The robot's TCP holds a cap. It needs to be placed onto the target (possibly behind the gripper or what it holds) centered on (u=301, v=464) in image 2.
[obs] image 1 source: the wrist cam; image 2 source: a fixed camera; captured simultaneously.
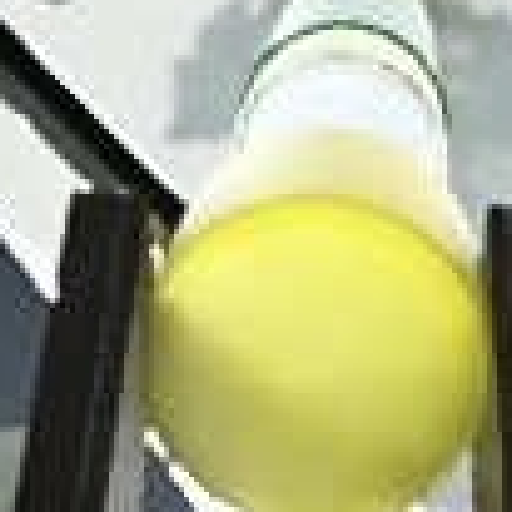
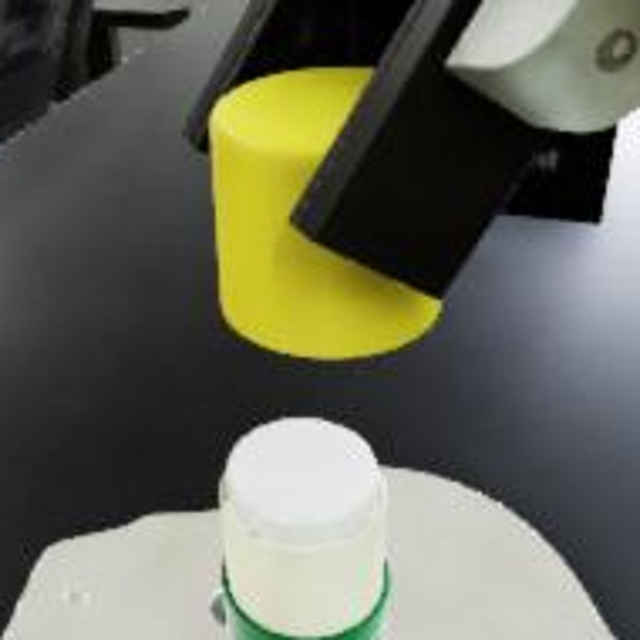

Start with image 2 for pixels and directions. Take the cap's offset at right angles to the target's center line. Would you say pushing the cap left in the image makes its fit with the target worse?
No

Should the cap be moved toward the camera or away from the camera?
toward the camera

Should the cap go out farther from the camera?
No
